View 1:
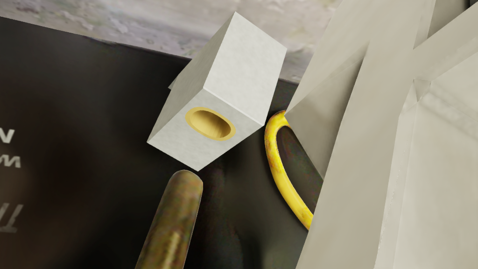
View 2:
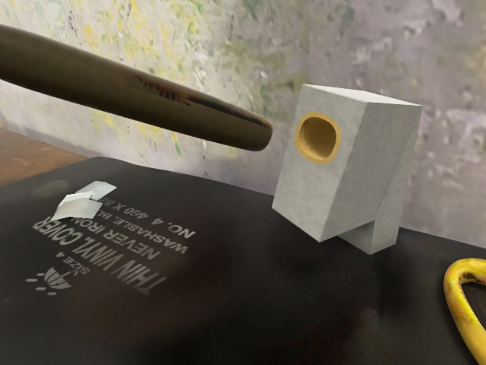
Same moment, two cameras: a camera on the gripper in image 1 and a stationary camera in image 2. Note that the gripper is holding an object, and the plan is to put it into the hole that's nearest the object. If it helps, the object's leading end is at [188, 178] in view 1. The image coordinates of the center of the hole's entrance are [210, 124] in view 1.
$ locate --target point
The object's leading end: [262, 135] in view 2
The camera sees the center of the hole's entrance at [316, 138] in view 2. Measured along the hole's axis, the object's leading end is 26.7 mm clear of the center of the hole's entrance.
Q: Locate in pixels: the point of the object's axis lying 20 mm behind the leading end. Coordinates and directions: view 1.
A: [173, 222]
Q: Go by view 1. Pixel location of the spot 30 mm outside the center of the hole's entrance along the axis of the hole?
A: [185, 189]
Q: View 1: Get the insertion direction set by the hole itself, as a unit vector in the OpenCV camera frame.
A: [0.26, -0.78, 0.57]
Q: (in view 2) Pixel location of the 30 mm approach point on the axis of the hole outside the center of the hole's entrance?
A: [255, 141]
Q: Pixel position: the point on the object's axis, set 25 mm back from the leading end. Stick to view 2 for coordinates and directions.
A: [195, 113]
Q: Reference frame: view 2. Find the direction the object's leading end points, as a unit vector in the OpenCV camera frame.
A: [0.73, 0.11, 0.68]
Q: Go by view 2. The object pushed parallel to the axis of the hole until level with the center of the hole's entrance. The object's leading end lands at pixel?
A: [315, 132]
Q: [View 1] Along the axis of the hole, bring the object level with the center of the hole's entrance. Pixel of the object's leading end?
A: [210, 121]
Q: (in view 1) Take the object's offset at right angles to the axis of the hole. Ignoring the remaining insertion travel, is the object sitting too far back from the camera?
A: No.
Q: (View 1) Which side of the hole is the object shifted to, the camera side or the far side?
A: The camera side, 2 mm.
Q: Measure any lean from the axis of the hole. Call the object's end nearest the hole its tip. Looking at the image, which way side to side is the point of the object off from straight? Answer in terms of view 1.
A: Left
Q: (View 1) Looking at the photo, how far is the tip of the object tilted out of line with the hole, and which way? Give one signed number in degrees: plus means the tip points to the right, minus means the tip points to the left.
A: -3°
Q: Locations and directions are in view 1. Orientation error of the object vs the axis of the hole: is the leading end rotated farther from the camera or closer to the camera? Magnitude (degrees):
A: 14 degrees farther
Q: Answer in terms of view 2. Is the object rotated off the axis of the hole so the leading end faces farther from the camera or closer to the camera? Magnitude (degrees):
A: 4 degrees farther
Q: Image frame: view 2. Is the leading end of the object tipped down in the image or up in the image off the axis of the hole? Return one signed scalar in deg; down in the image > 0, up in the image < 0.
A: 14
